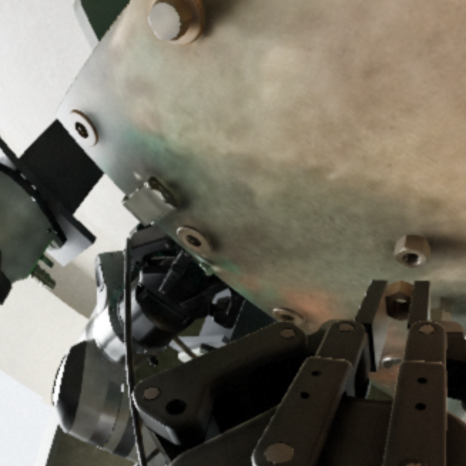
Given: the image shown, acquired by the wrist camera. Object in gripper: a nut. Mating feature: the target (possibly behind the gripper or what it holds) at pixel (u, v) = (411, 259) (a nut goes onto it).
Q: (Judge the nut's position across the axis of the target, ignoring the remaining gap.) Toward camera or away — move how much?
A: 2.0 mm toward the camera.

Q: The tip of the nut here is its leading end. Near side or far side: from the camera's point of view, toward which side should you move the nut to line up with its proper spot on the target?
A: Near side

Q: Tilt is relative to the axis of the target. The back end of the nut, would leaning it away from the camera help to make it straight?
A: Yes

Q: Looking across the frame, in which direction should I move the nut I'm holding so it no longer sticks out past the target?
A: To the right.

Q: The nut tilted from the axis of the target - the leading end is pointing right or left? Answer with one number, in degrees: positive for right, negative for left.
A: 0
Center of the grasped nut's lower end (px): (402, 294)
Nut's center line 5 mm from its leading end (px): (400, 301)
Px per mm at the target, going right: 2.2
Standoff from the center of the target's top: 17.9 mm
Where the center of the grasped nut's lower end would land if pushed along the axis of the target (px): (407, 261)
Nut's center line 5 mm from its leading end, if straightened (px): (400, 304)
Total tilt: 21°
